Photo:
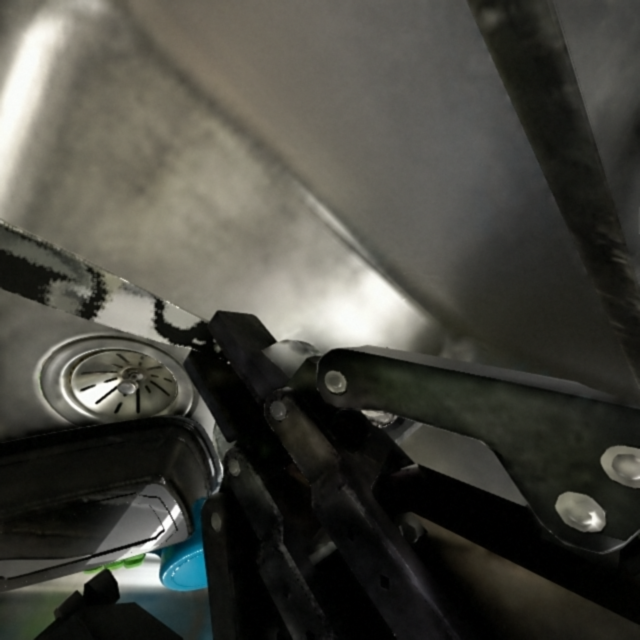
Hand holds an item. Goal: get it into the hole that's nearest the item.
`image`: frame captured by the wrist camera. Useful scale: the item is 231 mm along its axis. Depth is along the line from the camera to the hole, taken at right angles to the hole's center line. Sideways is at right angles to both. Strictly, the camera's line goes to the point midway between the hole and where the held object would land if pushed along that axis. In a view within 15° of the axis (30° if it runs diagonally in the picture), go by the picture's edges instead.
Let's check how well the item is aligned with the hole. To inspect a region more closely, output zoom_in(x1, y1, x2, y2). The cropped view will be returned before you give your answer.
zoom_in(340, 380, 440, 480)
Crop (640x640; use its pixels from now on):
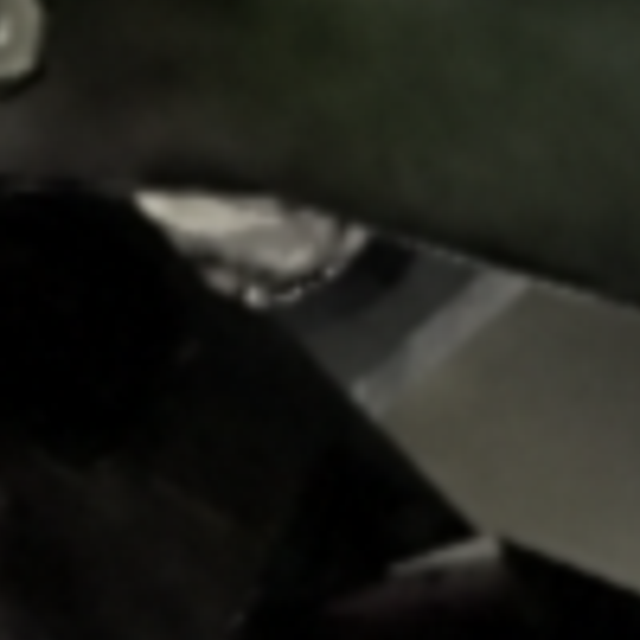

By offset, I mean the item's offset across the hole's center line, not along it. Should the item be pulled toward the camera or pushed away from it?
pushed

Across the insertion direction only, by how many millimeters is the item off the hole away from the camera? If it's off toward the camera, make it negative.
-2.9 mm

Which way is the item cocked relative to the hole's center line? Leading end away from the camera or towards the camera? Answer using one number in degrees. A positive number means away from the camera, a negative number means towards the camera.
-10

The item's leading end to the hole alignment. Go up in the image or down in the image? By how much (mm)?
Down, 0.5 mm

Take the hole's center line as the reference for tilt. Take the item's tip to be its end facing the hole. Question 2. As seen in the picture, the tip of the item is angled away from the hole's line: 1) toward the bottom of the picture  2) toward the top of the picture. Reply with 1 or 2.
1

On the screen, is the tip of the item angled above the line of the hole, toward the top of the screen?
No

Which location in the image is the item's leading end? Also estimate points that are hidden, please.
(325, 237)

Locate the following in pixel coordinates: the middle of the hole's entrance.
(340, 239)

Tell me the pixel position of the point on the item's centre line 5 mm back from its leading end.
(295, 224)

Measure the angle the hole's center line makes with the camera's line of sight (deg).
19°

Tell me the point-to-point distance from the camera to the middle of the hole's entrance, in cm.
18.2 cm

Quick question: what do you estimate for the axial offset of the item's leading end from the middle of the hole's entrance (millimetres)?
12.2 mm

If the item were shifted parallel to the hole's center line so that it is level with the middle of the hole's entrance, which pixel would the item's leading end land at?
(363, 227)
